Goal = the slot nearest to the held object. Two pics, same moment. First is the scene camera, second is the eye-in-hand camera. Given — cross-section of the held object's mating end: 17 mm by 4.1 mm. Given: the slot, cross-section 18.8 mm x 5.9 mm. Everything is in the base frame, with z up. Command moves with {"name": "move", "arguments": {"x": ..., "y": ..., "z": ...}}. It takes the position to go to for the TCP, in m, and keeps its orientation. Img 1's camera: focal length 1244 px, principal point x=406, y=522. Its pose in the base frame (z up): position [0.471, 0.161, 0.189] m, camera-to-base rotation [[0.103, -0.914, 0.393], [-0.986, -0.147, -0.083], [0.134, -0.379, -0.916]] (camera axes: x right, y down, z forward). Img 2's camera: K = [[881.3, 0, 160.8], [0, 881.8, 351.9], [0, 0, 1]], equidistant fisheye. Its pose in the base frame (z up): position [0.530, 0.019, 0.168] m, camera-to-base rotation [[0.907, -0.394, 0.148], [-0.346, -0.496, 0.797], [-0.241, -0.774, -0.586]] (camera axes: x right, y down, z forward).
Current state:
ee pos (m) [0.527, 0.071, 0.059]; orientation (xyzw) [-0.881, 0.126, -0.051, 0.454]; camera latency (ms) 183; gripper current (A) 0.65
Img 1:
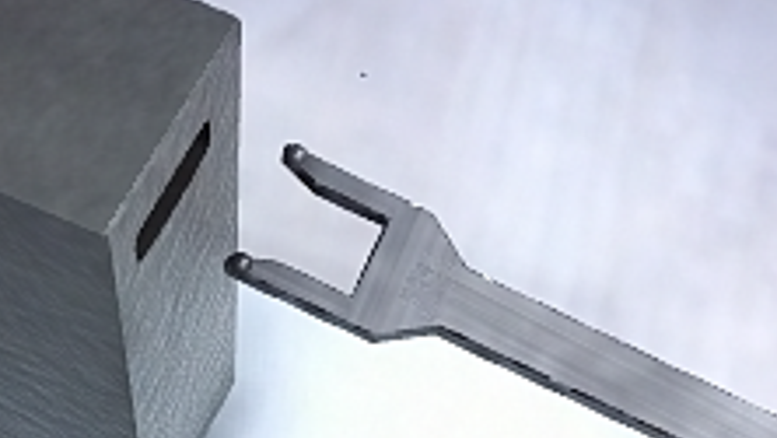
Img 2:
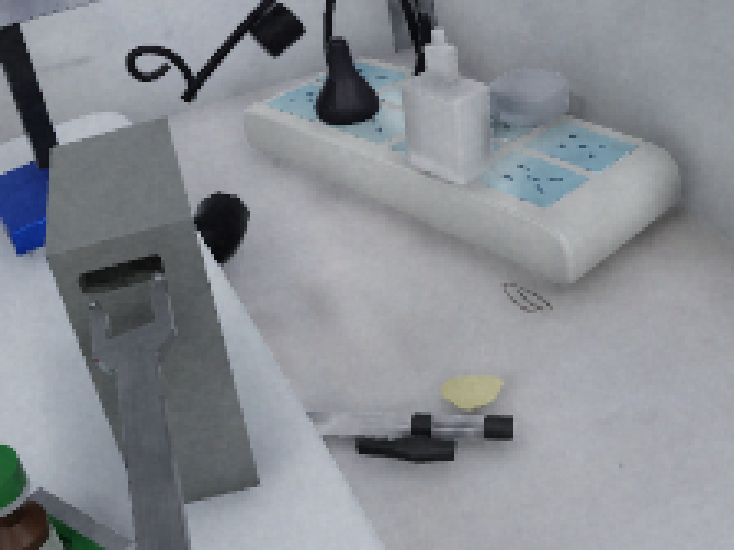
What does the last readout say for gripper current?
0.65 A
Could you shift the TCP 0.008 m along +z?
{"name": "move", "arguments": {"x": 0.527, "y": 0.071, "z": 0.067}}
